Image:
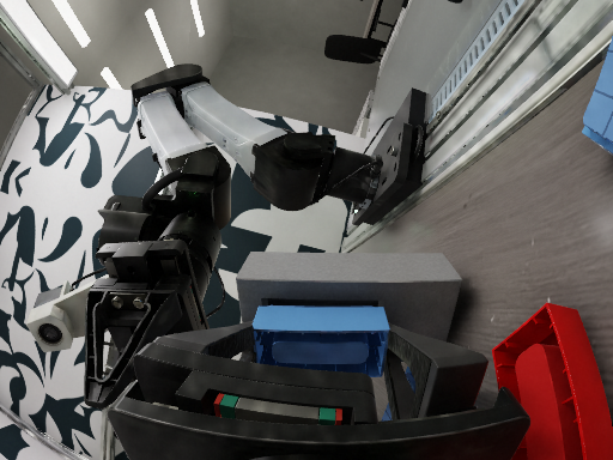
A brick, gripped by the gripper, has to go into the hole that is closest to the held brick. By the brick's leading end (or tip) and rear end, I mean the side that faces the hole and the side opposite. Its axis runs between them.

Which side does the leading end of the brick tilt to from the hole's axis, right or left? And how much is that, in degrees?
Left, 1.0°
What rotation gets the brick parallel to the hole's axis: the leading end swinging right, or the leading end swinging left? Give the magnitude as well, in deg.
Right, 1.0°
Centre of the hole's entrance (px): (322, 325)
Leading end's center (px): (321, 325)
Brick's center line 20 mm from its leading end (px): (320, 350)
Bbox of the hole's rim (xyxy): [261, 297, 384, 347]
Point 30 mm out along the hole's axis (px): (319, 362)
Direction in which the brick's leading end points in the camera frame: [0.06, -0.33, 0.94]
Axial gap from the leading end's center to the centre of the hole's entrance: 4 mm
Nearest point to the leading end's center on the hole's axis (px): (321, 329)
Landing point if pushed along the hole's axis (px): (321, 321)
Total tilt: 1.2°
